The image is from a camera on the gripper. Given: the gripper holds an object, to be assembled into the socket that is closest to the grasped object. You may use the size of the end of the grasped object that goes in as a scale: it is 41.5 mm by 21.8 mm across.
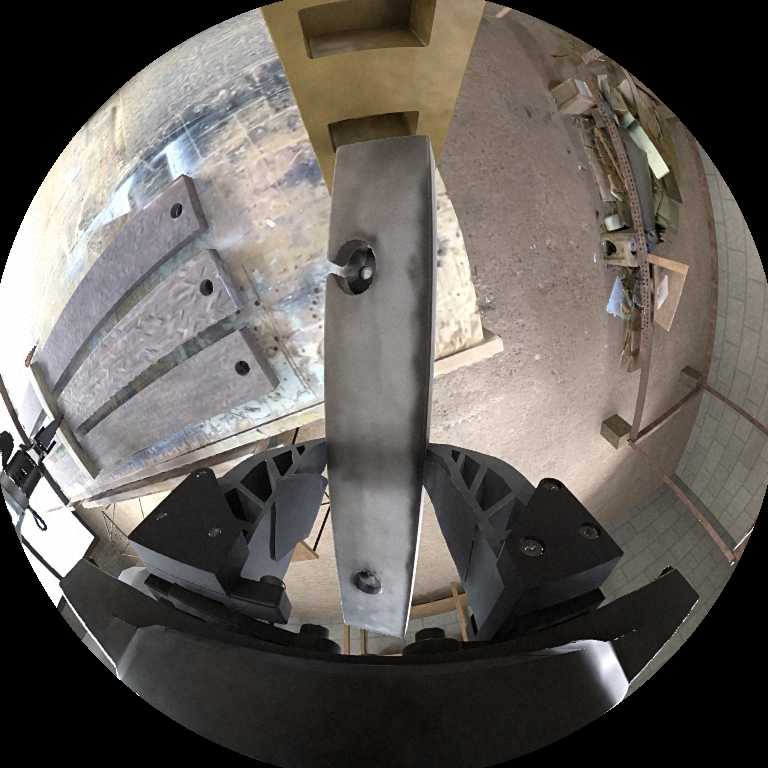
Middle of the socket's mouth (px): (374, 131)
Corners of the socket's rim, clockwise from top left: (325, 123), (419, 110), (414, 141), (333, 153)
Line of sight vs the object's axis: 52 deg
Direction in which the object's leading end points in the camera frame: [0.02, -0.98, -0.18]
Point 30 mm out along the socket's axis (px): (387, 172)
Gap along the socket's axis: 19 mm
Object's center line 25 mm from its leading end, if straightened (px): (399, 190)
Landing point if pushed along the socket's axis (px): (377, 125)

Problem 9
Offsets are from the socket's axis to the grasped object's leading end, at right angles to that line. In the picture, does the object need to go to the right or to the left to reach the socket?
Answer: It needs to go to the left.

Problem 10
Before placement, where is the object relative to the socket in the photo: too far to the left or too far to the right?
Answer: It's too far to the right.

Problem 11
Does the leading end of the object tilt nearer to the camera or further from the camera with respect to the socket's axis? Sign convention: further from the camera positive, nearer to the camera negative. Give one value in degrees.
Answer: -1

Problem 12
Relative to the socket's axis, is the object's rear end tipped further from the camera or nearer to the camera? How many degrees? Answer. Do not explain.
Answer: 1 deg further

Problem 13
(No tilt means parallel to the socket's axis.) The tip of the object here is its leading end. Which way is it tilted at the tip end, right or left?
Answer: right

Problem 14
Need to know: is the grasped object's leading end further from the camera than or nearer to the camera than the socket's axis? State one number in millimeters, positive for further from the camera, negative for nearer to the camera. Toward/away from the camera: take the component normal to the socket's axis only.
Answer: -4

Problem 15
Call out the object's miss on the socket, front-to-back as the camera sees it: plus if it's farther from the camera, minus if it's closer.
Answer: -4 mm

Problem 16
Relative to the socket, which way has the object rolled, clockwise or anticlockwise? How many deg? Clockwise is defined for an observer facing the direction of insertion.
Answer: 17 deg anticlockwise

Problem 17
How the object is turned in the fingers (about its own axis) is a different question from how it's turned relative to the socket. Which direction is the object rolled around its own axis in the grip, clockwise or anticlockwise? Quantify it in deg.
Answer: 16 deg anticlockwise

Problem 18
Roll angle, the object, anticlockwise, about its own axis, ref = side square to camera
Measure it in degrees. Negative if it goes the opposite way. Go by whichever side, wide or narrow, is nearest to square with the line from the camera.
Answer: 17
